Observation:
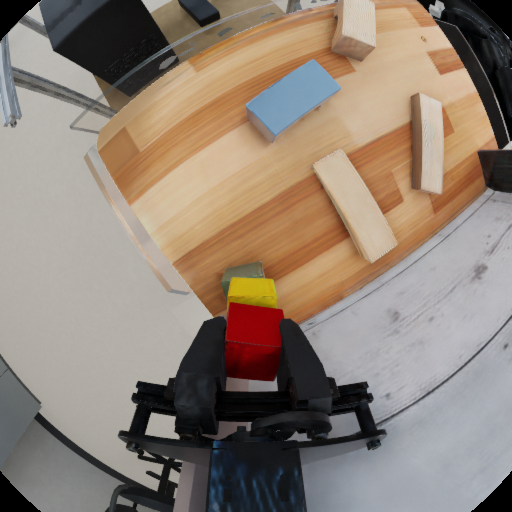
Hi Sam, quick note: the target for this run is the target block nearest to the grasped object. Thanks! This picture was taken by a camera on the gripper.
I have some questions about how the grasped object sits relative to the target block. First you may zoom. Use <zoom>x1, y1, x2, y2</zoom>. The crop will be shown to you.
<zoom>200, 270, 320, 390</zoom>
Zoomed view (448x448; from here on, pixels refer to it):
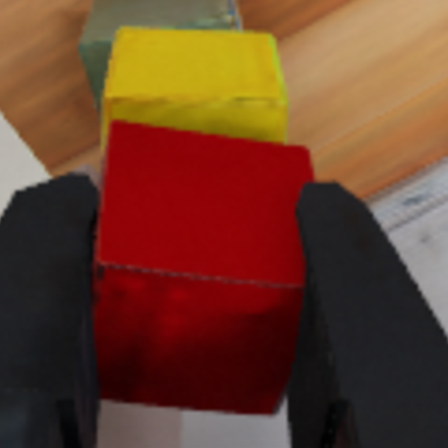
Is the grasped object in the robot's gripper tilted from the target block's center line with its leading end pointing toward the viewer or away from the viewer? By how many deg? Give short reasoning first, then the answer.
Leading end at (193, 203)
20 mm back along its center line: (194, 300)
If it were straight, that would be at (193, 285)
The difference has a component of 15.8 px away from the viewer
At about 5.6 px/mm, that's 15.8 / 5.6 = 2.8 mm
Its rear end leans asin(2.8 / 20) = 8° that way, so its leading end points toward the viewer
=> toward, 8°
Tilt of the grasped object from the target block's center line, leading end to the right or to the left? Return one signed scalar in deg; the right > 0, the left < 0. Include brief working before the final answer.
Leading end at (193, 203)
20 mm back along its center line: (194, 300)
If it were straight, that would be at (193, 285)
The difference has a component of 1.0 px to the right
At about 7.49 px/mm, that's 1.0 / 7.49 = 0.1 mm
Its rear end leans asin(0.1 / 20) = 0° that way
=> 0
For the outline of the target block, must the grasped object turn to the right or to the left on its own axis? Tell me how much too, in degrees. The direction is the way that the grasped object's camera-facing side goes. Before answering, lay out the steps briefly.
Across its leading end, its midline runs from (97, 189) to (286, 214)
Matched to the target block, that would run from (96, 199) to (288, 204)
So it's rolled about 8° to the right
=> left, 8°
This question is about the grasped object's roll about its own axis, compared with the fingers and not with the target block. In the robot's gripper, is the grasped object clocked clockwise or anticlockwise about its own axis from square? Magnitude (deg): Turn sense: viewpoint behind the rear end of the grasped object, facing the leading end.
clockwise, 10°
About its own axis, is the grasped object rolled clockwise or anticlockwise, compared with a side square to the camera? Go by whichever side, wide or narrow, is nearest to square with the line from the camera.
clockwise
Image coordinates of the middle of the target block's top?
(193, 180)
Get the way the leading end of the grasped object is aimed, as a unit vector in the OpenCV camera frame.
[-0.02, -0.42, 0.91]
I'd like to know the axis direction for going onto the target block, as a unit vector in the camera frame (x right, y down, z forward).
[-0.02, -0.29, 0.96]
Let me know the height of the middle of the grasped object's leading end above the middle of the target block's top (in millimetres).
6.1 mm
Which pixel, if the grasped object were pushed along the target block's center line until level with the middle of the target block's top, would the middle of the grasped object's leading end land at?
(192, 182)
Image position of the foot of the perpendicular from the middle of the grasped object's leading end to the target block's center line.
(193, 201)
